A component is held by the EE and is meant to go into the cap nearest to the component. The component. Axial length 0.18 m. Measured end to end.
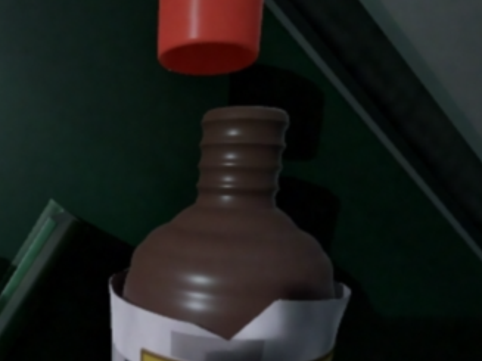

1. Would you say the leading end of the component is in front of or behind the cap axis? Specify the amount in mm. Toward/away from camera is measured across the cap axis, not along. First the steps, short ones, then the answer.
Leading end at (245, 113), cap at (207, 60)
Gap along the axis ≈ 13.4 mm
Pushed straight in, it lands at (251, 53)
Its miss has a component of 4.9 px toward the viewer
Scale that way ≈ 1.29 px/mm
Offset = 4.9 / 1.29 = 3.8 mm
Final answer: in front, 3.8 mm

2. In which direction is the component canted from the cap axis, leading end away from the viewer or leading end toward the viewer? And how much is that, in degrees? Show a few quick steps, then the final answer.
If it were straight, the component would be seen about 80° from end-on
It's seen about 82° from end-on
Its tail end leans 82 - 80 = 2° away from the viewer, so its leading end points toward the viewer
Final answer: toward, 2 degrees
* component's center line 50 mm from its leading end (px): (225, 289)
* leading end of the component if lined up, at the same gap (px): (203, 116)
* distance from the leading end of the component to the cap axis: 12.3 mm
